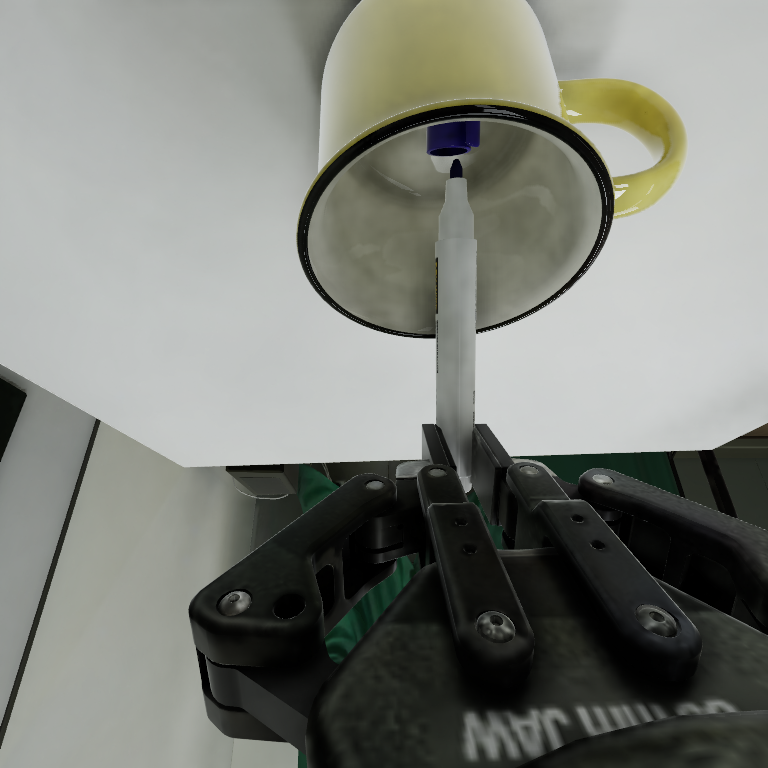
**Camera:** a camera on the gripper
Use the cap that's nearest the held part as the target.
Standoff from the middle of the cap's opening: 2 mm
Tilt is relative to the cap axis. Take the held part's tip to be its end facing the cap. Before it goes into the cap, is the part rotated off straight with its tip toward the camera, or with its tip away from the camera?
It's rotated with its tip away from the camera.
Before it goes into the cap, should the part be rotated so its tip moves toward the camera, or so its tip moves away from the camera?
It should be rotated so its tip moves toward the camera.
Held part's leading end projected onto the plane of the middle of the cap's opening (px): (456,151)
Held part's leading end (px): (456,158)
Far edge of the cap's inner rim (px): (448,155)
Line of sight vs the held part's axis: 70 degrees
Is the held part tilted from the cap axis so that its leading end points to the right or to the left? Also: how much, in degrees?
Left, 1 degree
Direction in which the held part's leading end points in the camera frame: [-0.02, -0.99, -0.13]
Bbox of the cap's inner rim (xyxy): [429, 147, 467, 156]
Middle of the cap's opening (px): (448,151)
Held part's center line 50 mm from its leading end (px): (455,302)
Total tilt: 9 degrees
